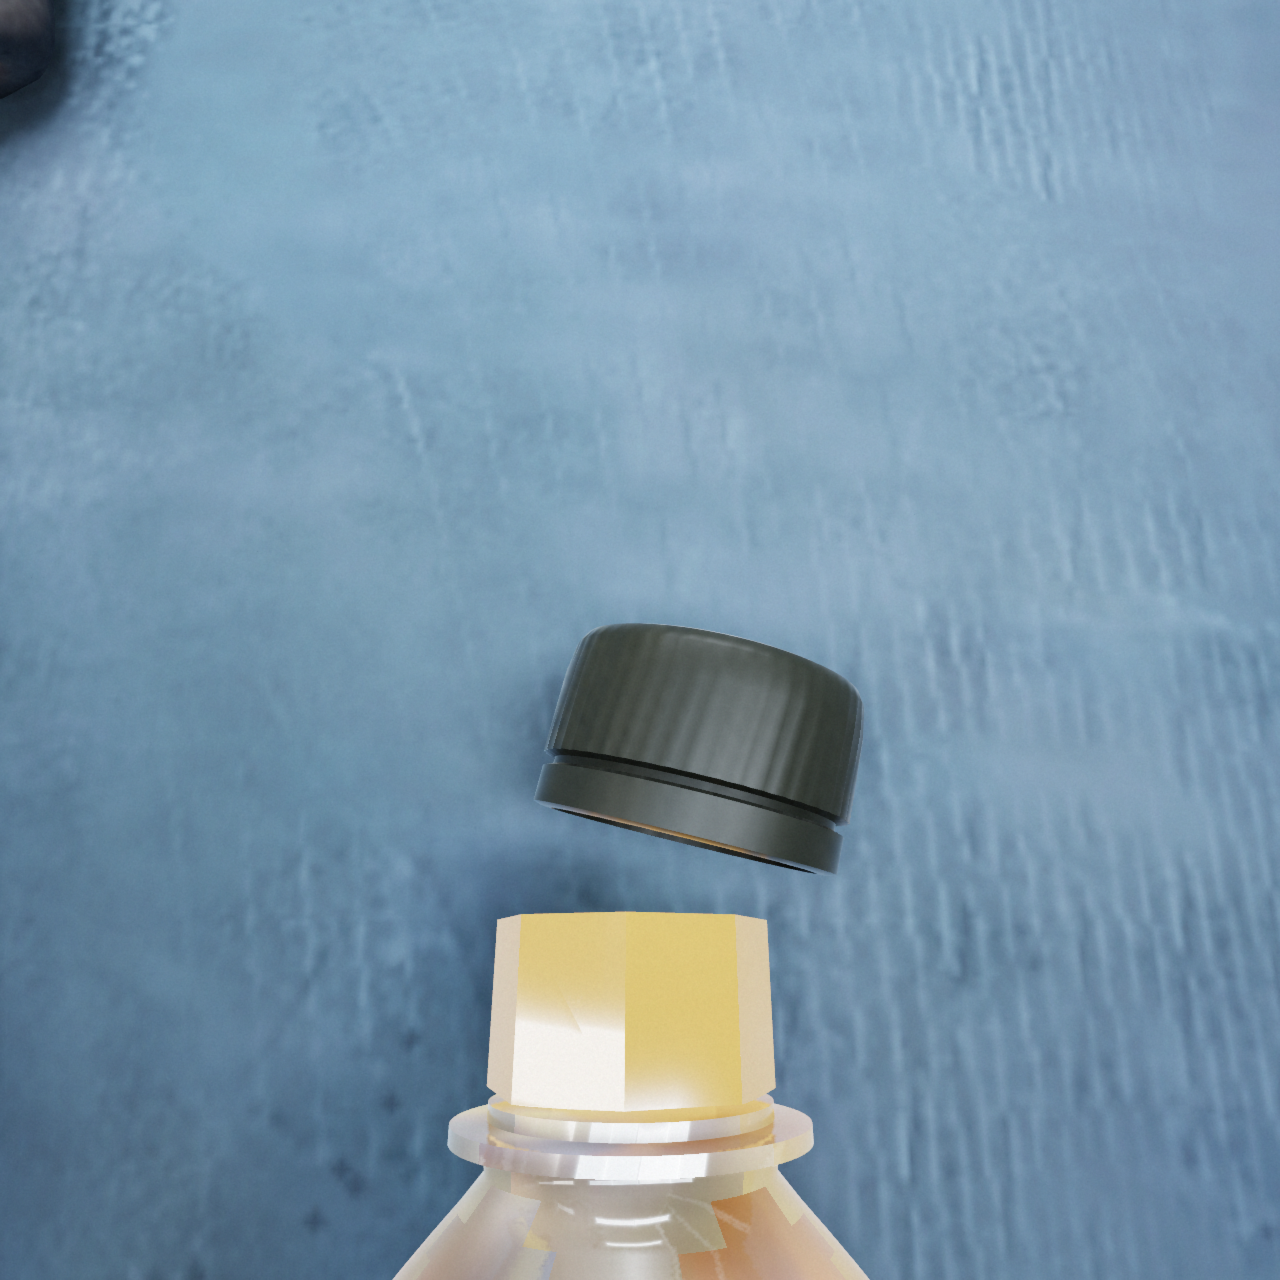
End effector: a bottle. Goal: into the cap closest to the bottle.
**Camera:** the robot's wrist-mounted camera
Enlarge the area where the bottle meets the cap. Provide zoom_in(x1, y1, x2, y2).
zoom_in(400, 620, 1060, 1280)
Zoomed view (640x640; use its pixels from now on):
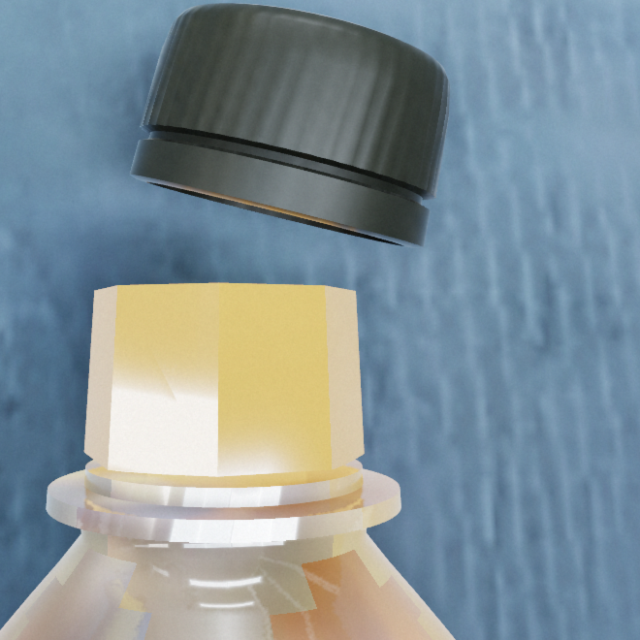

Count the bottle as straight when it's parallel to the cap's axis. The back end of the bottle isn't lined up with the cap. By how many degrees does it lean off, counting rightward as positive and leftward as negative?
+14°

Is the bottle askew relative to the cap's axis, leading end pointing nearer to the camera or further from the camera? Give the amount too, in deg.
Further, 7 degrees

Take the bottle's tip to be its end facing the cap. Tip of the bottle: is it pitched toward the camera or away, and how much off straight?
Away, 7°

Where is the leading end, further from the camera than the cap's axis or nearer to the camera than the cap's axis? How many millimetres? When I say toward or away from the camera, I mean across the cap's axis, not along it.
Hard to tell from this view: probably between 6.0 mm nearer and 9.0 mm further. A closer look or another angle would help.
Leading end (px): [224, 289]
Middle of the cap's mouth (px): [273, 213]
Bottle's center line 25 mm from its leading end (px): [224, 614]
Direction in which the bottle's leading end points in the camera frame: [0.00, -0.93, 0.37]
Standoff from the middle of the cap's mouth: 7.8 mm
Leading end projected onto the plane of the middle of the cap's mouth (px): [243, 205]
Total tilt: 16 degrees
